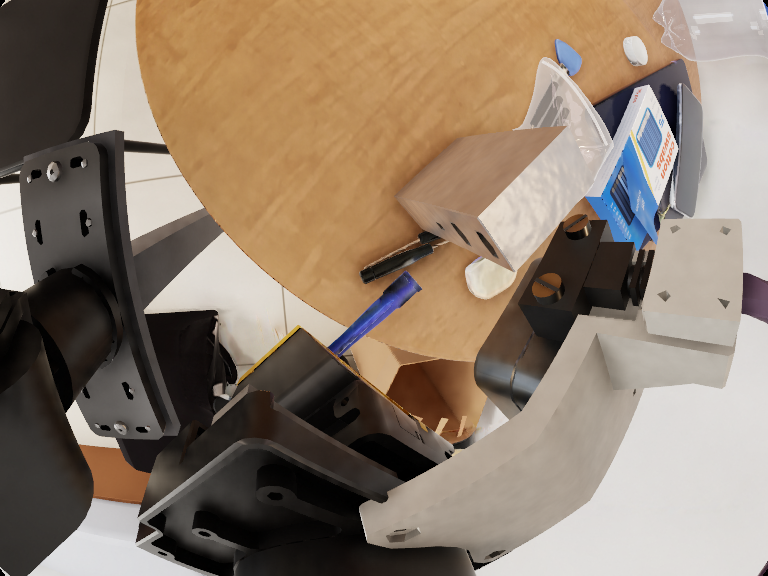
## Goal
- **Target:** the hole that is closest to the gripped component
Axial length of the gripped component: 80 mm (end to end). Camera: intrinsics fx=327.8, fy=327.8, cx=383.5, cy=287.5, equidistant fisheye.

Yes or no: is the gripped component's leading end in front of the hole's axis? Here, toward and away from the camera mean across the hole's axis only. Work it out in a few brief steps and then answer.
Leading end at (414, 279), hole at (461, 234)
Gap along the axis ≈ 27.5 mm
Pushed straight in, it lands at (457, 236)
Its miss has a component of 3.8 px away from the viewer
Scale that way ≈ 0.53 px/mm
Offset = 3.8 / 0.53 = 7.2 mm
Answer: no
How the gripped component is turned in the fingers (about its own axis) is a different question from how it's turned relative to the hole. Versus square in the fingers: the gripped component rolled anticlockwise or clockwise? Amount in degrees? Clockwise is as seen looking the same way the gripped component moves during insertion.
0 degrees
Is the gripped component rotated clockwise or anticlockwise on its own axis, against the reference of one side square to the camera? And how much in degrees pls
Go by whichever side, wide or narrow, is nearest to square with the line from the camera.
28 degrees clockwise
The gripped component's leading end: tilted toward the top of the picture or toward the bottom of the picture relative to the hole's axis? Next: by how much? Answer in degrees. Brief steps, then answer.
Leading end at (414, 279)
30 mm back along its center line: (363, 325)
If it were straight, that would be at (365, 327)
The difference has a component of 2.2 px toward the top of the picture
At about 2.26 px/mm, that's 2.2 / 2.26 = 1.0 mm
Its rear end leans asin(1.0 / 30) = 2° that way, so its leading end points toward the bottom of the picture
Answer: 2 degrees down
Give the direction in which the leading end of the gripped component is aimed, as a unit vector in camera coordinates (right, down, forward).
[0.74, -0.68, -0.03]
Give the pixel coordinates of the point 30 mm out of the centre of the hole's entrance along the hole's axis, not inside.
(411, 284)
